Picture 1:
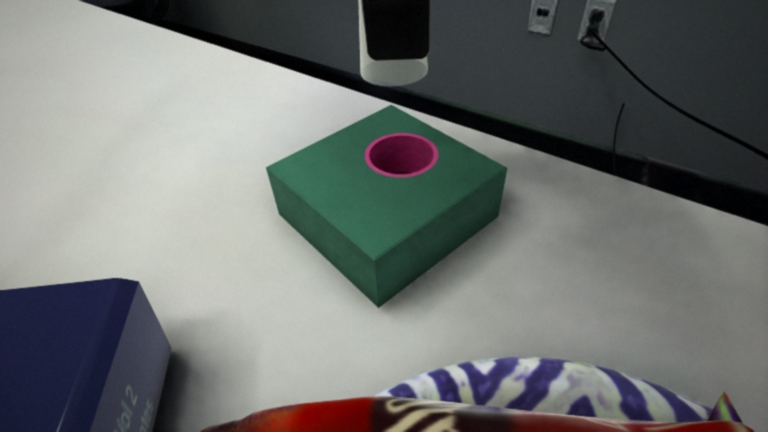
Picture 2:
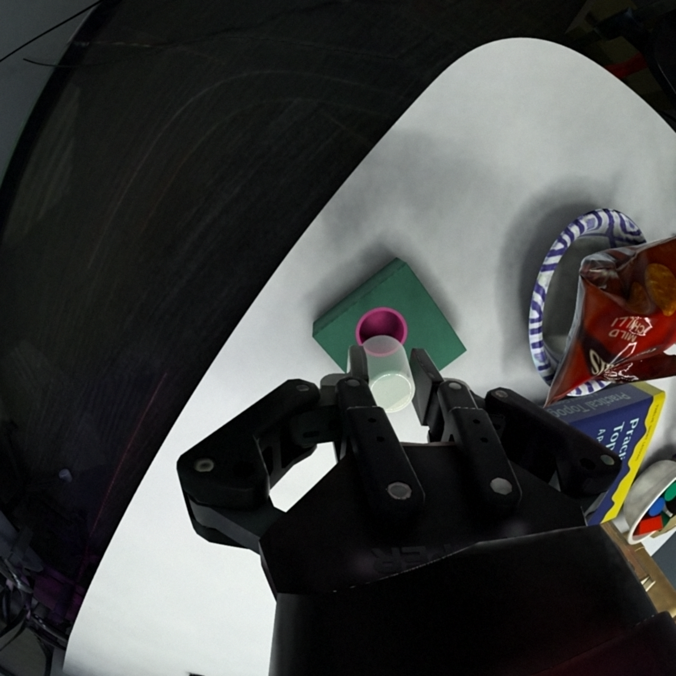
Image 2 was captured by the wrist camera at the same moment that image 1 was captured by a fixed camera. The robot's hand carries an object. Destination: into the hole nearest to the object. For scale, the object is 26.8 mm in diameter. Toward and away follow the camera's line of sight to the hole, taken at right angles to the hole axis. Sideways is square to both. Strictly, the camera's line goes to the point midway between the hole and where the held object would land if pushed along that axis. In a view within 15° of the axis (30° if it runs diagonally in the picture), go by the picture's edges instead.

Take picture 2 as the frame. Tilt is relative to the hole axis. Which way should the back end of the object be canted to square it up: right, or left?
It should be canted right.
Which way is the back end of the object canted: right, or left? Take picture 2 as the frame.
It's canted left.
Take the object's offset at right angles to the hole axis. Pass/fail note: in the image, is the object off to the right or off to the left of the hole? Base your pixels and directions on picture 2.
Off to the left
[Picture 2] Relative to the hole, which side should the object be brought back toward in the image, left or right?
Right
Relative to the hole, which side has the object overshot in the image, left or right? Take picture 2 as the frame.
Left
